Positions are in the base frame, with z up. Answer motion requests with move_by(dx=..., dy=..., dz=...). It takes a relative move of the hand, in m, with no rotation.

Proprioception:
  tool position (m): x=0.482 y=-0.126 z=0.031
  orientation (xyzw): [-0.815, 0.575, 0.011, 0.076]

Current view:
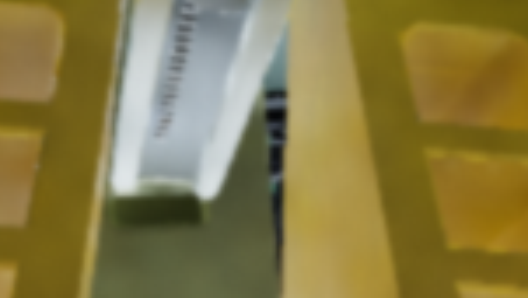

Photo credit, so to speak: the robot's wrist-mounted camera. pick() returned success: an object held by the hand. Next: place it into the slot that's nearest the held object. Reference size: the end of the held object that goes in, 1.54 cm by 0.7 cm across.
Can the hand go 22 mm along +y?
move_by(dx=0.000, dy=0.022, dz=0.000)
